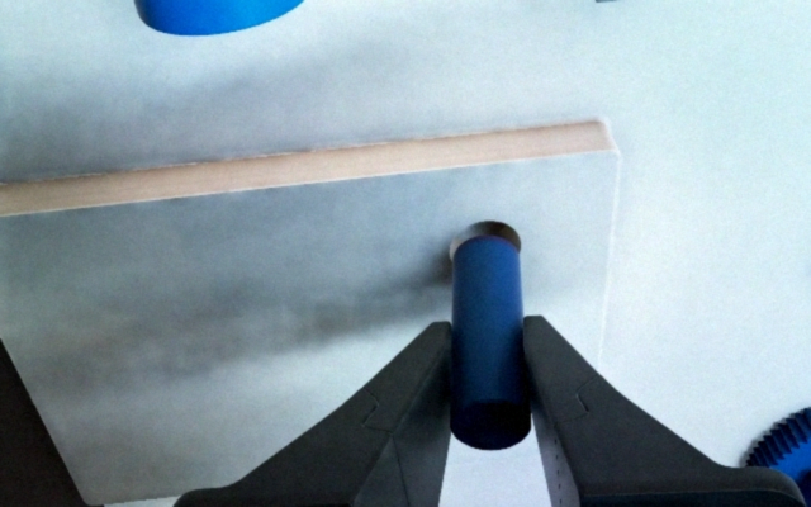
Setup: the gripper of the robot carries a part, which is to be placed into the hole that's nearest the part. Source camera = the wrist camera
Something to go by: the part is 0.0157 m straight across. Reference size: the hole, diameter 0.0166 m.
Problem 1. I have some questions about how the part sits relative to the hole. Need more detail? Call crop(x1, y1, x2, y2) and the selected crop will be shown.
crop(330, 100, 690, 460)
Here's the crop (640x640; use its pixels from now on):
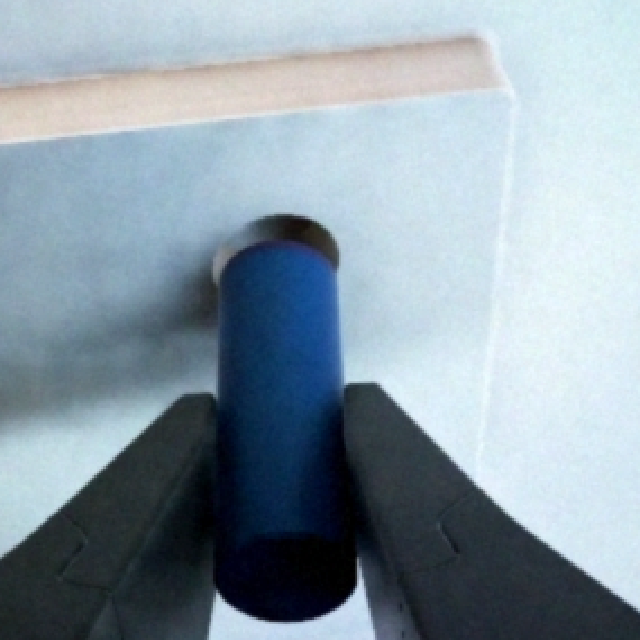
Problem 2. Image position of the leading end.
(278, 283)
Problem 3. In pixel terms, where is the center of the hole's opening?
(276, 265)
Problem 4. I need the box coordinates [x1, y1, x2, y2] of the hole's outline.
[214, 215, 338, 313]
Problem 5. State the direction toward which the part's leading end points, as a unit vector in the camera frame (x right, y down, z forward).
[0.05, -0.65, 0.75]
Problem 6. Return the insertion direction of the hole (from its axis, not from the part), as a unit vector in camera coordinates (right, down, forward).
[-0.09, -0.63, 0.77]
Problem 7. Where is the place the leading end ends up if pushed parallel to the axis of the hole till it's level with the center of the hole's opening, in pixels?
(274, 268)
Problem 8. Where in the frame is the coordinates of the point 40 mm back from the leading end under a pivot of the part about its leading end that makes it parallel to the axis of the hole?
(333, 510)
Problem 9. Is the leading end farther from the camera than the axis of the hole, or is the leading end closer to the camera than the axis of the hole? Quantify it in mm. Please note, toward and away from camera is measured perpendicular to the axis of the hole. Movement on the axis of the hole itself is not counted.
Farther, 0.4 mm
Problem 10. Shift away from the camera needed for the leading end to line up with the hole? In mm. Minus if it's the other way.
-0.4
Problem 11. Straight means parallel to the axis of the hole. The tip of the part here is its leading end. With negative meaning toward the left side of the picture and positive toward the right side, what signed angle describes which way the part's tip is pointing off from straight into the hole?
+8.1°
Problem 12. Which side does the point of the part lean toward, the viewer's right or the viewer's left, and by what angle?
The viewer's right, 8.1°
